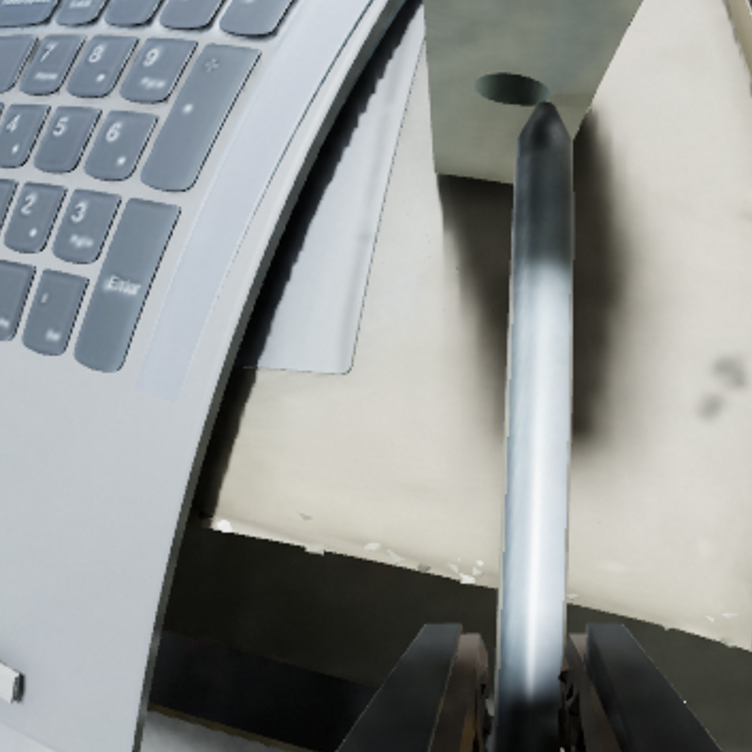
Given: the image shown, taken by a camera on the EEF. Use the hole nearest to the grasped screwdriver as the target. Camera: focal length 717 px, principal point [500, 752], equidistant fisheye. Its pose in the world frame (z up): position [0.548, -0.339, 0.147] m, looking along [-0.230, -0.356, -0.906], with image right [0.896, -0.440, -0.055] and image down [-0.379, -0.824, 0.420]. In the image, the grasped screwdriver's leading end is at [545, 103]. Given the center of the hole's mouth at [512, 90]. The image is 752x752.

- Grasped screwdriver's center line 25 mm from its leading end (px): [542, 229]
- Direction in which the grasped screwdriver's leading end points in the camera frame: [0.04, -0.99, -0.11]

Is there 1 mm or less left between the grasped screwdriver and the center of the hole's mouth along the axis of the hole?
Yes
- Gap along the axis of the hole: 0.9 mm
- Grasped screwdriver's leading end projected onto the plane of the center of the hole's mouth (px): [546, 98]
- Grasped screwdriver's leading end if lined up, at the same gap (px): [511, 95]

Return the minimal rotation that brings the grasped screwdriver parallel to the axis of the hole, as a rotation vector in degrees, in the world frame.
[15, -11, -8]

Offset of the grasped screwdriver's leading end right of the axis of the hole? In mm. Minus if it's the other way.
4.9

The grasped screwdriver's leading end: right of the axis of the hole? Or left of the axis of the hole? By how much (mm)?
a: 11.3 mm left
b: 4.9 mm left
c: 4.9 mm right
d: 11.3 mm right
c

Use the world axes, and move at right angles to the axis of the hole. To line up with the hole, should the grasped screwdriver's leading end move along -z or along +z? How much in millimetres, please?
1.5 mm +z

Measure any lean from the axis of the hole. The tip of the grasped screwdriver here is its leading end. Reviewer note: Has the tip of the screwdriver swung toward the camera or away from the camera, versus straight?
The tip has swung 19.5° away from the camera.

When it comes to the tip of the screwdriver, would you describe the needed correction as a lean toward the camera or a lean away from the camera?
Toward

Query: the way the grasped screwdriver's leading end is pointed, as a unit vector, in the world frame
[0.44, 0.84, -0.32]
